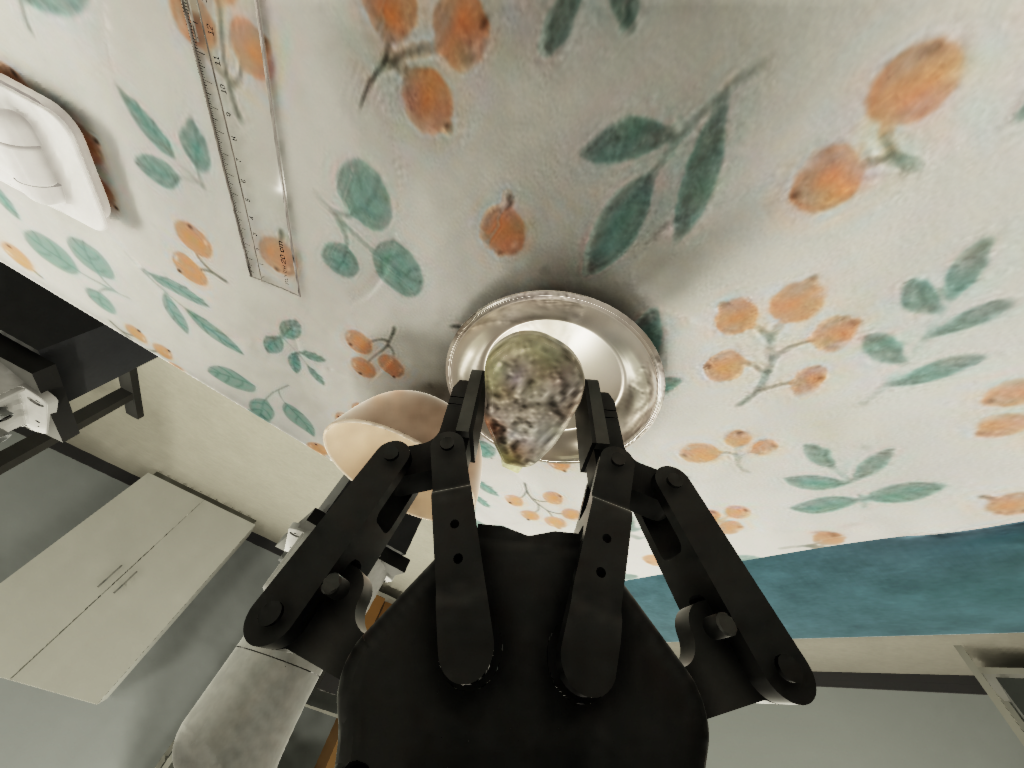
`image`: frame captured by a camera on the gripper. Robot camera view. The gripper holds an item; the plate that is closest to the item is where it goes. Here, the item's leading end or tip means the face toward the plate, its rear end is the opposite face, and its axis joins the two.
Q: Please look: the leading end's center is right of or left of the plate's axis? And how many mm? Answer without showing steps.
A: left, 8.3 mm
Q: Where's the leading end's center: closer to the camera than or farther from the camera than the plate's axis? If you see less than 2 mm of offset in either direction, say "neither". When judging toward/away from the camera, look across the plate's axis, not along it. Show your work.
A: Leading end at [530, 402], plate at [547, 395]
Gap along the axis ≈ 41.5 mm
Pushed straight in, it lands at [542, 357]
Its miss has a component of 36.1 px closer to the camera
Scale that way ≈ 1.25 px/mm
Offset = 36.1 / 1.25 = 28.9 mm
Final answer: closer
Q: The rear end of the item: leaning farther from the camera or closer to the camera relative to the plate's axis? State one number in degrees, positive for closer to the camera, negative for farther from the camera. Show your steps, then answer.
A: If it were straight, the item would be seen about 43° from end-on
It's seen about 41° from end-on
Its rear end leans 43 - 41 = 2° closer to the camera, so its leading end points farther from the camera
Final answer: +2
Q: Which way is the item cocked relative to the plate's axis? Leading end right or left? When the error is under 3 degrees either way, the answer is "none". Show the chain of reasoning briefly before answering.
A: Leading end at [530, 402]
10 mm back along its center line: [530, 416]
If it were straight, that would be at [527, 416]
The difference has a component of 3.0 px right
At about 2.09 px/mm, that's 3.0 / 2.09 = 1.4 mm
Its rear end leans asin(1.4 / 10) = 8° that way, so its leading end points left
Final answer: left
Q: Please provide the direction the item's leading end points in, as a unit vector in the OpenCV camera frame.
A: [0.06, -0.61, 0.79]
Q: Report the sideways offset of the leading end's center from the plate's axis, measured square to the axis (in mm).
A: 30.0 mm
